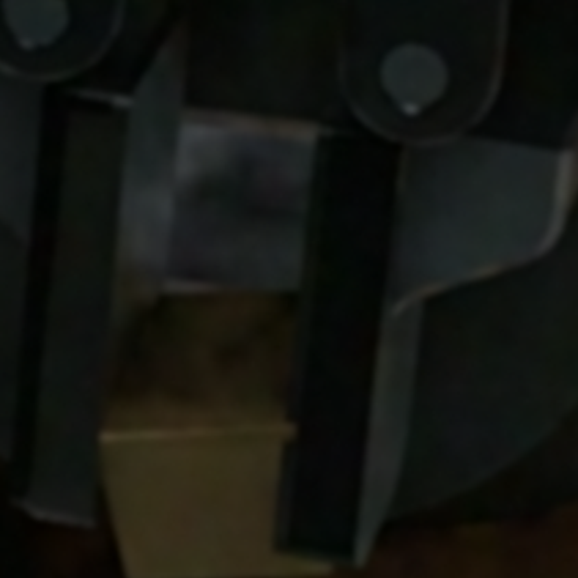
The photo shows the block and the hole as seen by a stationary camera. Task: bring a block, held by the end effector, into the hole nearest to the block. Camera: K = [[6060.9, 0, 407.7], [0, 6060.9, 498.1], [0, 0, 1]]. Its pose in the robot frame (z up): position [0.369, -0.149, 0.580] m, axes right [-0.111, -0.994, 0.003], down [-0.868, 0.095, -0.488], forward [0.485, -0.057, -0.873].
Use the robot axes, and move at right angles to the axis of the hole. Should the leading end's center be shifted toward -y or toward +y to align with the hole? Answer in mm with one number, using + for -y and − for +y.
-5.7

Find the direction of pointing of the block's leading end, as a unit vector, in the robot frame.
[0.86, -0.33, -0.39]
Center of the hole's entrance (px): (226, 208)

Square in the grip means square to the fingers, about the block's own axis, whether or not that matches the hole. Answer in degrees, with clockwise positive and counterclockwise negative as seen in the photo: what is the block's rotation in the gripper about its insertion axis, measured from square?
-14°

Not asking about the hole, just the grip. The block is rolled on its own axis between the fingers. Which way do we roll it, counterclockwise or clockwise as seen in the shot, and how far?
Clockwise, 14°
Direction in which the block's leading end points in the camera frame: [0.23, -0.59, 0.77]

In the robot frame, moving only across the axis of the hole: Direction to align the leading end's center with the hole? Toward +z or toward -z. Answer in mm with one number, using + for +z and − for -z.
0.1

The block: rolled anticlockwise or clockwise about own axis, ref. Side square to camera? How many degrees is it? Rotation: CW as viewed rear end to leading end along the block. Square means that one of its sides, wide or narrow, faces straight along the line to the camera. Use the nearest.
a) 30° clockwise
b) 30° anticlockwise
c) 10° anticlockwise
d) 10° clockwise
b

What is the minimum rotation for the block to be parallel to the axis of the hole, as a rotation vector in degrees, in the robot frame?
[2, -1, 6]
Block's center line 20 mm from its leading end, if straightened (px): (226, 514)

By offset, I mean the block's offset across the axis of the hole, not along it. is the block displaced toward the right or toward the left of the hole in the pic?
toward the right

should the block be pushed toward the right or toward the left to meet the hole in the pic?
toward the left

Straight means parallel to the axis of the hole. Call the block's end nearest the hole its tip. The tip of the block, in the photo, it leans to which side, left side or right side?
right

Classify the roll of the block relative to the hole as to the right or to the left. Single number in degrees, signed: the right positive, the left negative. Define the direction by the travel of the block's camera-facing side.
-14
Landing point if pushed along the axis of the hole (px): (296, 218)
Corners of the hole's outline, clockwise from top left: (115, 116), (344, 143), (334, 299), (110, 272)
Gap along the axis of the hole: 20.6 mm
